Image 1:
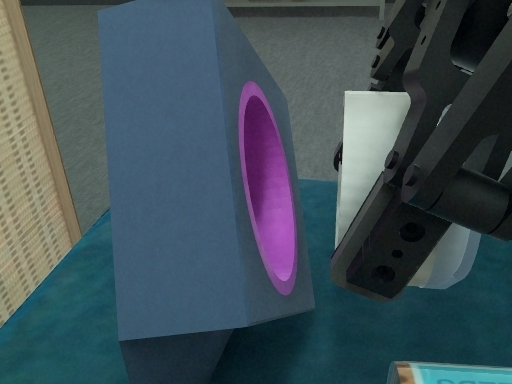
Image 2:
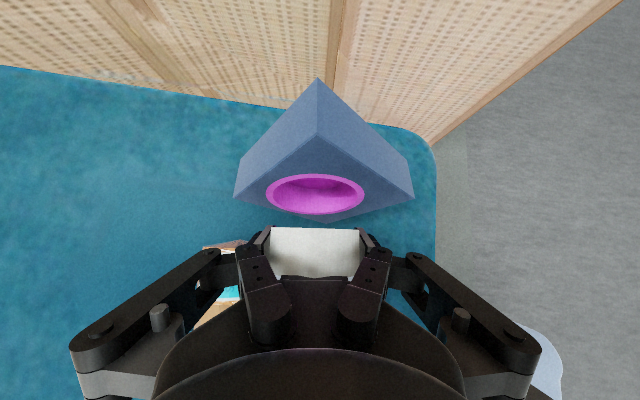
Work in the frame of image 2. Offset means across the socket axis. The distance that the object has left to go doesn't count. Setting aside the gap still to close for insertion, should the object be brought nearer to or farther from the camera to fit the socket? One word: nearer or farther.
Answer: nearer

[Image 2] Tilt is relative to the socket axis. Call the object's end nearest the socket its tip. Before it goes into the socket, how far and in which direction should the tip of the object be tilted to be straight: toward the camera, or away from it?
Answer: 14° away from the camera

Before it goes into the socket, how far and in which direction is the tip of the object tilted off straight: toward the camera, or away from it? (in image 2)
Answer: 14° toward the camera
